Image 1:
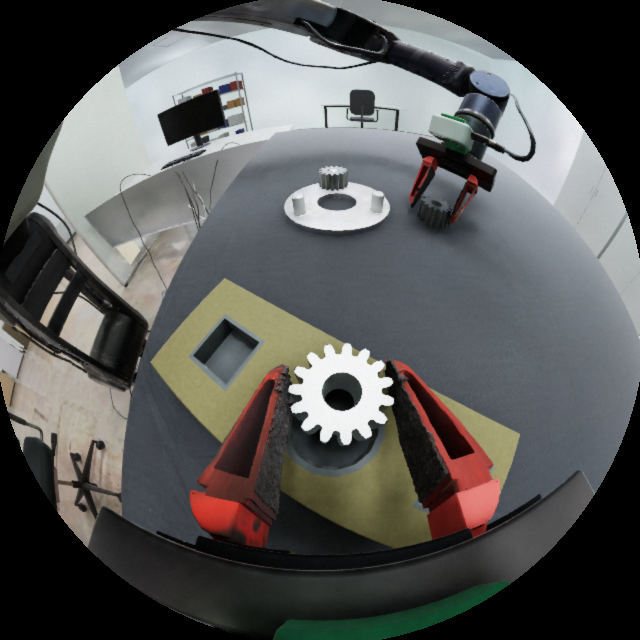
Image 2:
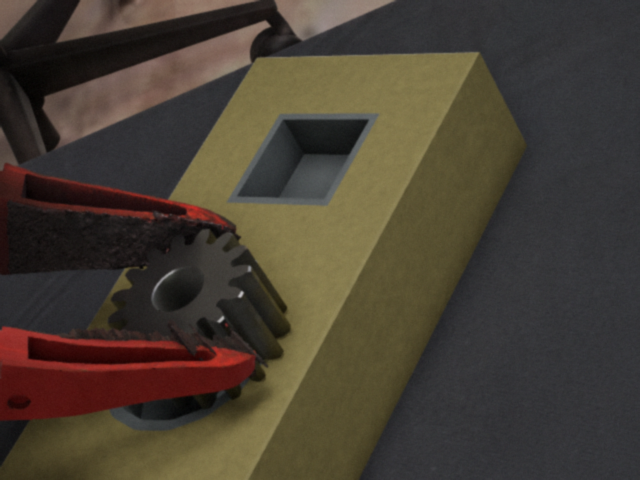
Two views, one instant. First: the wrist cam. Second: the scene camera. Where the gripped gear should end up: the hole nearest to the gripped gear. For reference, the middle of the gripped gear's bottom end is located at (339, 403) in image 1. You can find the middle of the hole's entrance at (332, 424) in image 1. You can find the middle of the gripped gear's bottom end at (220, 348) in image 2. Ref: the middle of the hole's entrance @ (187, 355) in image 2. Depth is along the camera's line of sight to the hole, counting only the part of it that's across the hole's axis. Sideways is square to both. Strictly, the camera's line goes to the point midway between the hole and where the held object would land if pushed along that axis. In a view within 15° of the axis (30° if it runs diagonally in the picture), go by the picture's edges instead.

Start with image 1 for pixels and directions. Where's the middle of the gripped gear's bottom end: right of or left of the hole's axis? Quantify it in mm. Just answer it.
Right, 3.4 mm
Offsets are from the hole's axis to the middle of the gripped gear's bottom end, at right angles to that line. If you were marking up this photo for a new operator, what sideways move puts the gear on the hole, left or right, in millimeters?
Left, 3.4 mm
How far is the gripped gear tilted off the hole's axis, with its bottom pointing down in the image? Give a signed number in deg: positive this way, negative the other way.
0.2
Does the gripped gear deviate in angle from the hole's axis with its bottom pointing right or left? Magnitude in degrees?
Left, 1.5°
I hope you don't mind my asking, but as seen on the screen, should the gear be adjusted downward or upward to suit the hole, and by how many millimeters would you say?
Downward, 10.5 mm
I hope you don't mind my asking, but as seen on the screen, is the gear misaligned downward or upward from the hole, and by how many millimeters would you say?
Upward, 10.5 mm
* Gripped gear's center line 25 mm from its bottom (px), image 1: (342, 391)
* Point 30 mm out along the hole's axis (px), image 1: (332, 417)
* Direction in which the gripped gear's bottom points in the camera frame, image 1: [0.03, 0.53, 0.85]
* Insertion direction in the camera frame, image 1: [0.06, 0.53, 0.85]
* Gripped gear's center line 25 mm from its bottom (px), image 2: (178, 289)
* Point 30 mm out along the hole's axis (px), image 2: (134, 283)
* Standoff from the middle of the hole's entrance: 0.8 mm
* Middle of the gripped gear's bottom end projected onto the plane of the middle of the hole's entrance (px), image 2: (222, 349)
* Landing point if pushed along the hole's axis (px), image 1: (338, 403)
